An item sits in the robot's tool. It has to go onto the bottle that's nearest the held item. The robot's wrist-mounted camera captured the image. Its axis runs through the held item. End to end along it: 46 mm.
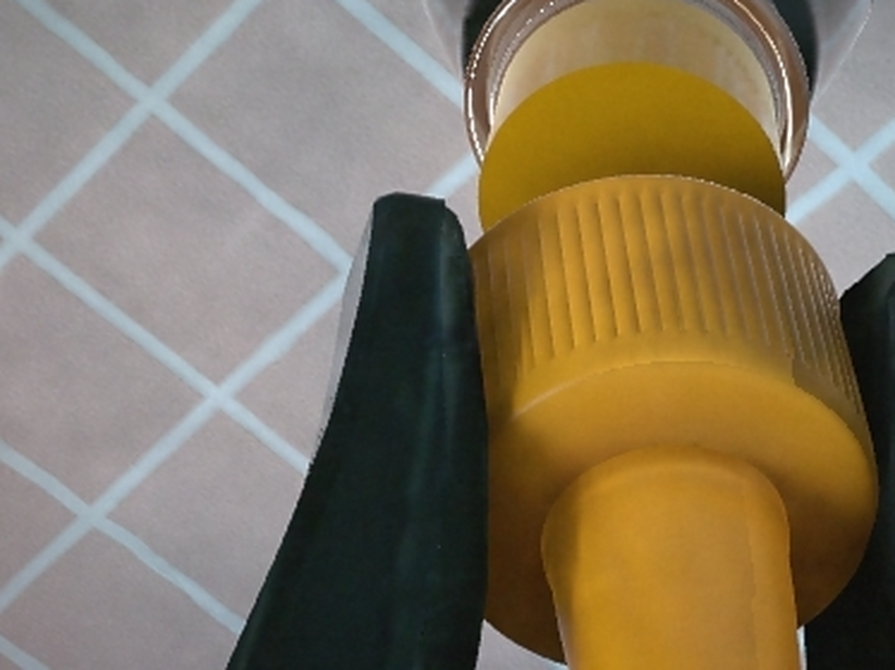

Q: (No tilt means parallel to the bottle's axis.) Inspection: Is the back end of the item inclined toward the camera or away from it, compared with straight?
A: The back end is inclined 7° away from the camera.
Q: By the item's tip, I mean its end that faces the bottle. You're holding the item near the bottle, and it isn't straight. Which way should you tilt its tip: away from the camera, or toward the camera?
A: away
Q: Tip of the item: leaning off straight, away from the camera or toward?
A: Toward
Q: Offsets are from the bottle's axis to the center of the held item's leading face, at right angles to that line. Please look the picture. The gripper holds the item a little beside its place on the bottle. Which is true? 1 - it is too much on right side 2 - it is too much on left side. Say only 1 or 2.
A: 1
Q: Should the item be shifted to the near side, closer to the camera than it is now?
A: Yes
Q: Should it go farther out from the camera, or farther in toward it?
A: Farther in toward the camera, 4.9 mm.
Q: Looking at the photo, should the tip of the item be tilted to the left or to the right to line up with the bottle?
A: To the right.
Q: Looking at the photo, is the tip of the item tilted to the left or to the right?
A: To the left.
